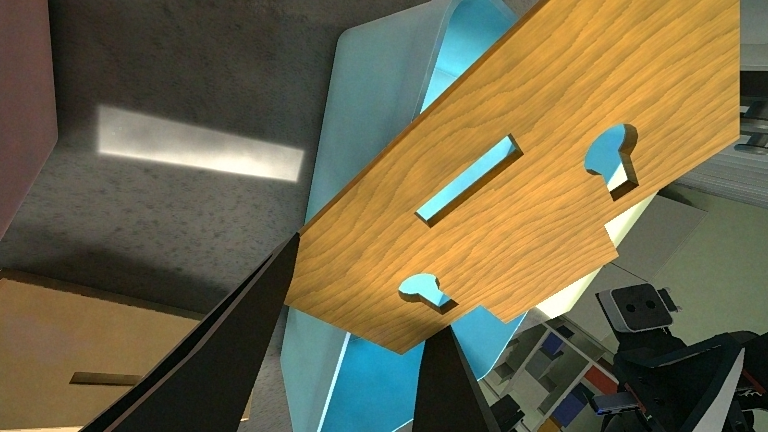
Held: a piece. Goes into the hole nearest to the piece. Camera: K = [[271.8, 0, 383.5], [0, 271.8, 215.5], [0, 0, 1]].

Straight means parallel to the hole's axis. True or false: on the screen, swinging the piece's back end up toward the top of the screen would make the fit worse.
True
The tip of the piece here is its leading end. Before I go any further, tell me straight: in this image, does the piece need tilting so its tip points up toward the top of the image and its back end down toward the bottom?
Yes
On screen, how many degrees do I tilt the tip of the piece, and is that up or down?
14°, up
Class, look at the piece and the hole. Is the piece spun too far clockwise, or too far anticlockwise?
clockwise
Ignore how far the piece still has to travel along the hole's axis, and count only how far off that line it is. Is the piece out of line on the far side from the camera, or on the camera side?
On the camera side, 2.6 mm.
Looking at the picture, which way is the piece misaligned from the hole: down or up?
Down
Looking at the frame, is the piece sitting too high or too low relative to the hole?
Too low
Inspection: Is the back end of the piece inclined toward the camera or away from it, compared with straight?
The back end is inclined 3° toward the camera.
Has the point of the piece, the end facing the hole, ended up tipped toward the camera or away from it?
Away from it
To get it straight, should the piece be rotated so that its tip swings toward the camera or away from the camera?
Toward the camera
